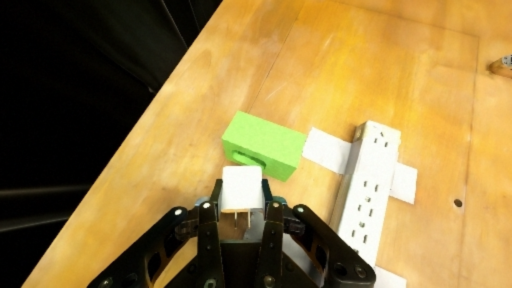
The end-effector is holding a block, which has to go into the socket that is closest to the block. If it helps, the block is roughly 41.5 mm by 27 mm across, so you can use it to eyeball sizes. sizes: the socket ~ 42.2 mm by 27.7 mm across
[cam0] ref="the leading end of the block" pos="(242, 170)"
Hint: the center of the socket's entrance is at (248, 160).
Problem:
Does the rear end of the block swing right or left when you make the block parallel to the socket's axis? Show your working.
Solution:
Leading end at (242, 170)
50 mm back along its center line: (242, 219)
If it were straight, that would be at (221, 215)
The difference has a component of 21.2 px right
At about 1.04 px/mm, that's 21.2 / 1.04 = 20.4 mm
Its rear end leans asin(20.4 / 50) = 24° that way, so its leading end points left
Final answer: left
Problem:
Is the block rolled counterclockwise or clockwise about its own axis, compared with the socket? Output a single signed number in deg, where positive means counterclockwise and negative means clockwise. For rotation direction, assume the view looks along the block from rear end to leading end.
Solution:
-1
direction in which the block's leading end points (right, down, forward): [-0.04, -0.87, 0.48]
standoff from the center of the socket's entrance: 13.9 mm
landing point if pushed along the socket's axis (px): (247, 159)
